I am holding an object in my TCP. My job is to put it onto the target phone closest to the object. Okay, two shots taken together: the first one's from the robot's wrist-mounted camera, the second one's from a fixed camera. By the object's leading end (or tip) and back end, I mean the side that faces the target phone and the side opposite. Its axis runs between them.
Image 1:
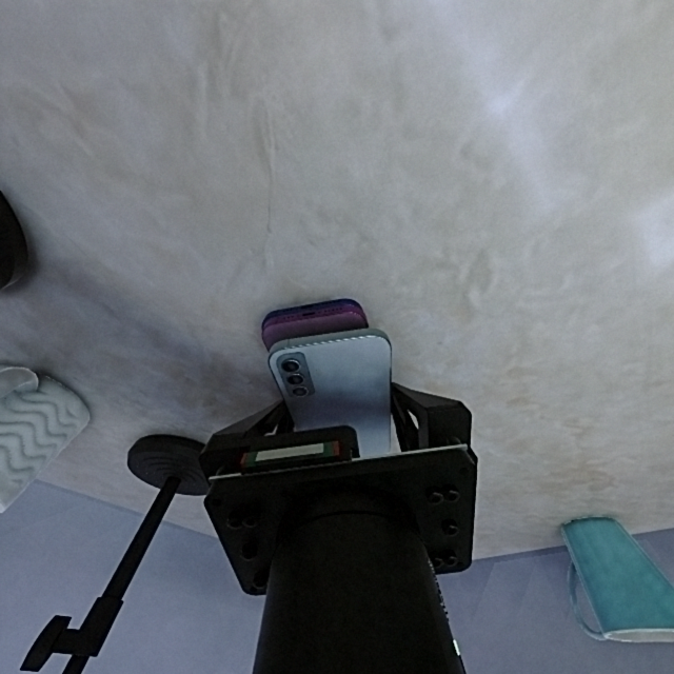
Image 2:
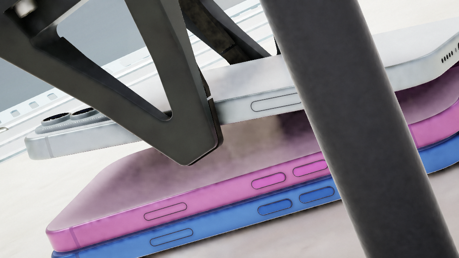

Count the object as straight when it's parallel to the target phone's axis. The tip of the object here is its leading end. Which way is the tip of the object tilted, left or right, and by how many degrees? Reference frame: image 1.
Left, 7 degrees
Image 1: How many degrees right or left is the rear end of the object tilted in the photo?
7° right.
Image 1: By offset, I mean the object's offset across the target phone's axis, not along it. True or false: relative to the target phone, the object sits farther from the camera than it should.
False
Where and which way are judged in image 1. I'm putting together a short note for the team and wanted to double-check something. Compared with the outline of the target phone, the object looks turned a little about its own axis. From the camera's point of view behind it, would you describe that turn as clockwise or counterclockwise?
Clockwise
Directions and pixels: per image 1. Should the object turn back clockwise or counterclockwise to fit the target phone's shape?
counterclockwise
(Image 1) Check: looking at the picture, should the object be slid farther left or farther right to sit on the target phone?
Farther left
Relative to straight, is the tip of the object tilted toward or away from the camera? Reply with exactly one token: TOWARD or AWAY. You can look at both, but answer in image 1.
TOWARD
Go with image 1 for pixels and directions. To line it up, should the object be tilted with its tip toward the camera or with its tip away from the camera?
Tilt it 4° with its tip away from the camera.
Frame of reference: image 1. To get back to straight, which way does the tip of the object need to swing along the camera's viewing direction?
Away from the camera
